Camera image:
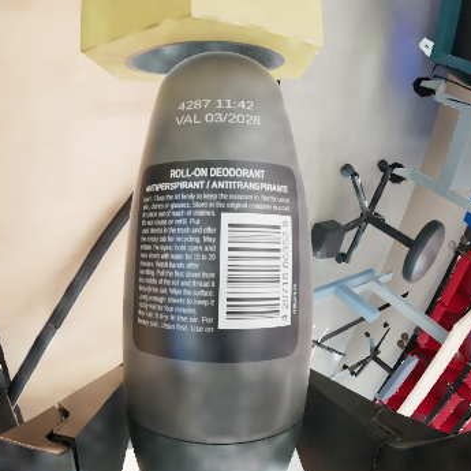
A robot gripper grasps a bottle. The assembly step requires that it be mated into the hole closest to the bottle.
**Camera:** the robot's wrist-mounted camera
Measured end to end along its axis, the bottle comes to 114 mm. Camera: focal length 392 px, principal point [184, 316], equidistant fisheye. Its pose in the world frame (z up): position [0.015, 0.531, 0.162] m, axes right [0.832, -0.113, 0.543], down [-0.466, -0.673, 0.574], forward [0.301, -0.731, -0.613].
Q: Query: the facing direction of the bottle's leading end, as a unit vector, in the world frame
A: [0.40, 0.81, -0.44]
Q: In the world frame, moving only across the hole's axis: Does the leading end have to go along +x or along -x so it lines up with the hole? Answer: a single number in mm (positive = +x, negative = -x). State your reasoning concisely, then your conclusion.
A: Move right ≈ -3.6 mm, along [0.80, -0.07, 0.59]
Move farther from the camera ≈ 6.1 mm, along [0.50, -0.46, -0.73]
x: -3.6 × 0.8 + 6.1 × 0.5 = 0.2 mm
Final answer: 0.2
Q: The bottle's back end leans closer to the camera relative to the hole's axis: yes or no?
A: yes
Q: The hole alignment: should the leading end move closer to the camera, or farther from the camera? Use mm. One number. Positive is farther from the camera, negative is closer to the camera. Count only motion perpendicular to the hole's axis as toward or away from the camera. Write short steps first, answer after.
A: Leading end at [218, 56], hole at [204, 61]
Gap along the axis ≈ 0.6 mm
Pushed straight in, it lands at [218, 54]
Its miss has a component of 7.0 px closer to the camera
Scale that way ≈ 1.14 px/mm
Offset = 7.0 / 1.14 = 6.1 mm
Final answer: 6.1
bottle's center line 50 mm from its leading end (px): [218, 262]
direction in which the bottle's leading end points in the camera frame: [0.01, -0.98, -0.20]
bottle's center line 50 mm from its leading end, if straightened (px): [219, 257]
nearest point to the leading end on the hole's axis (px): [204, 63]
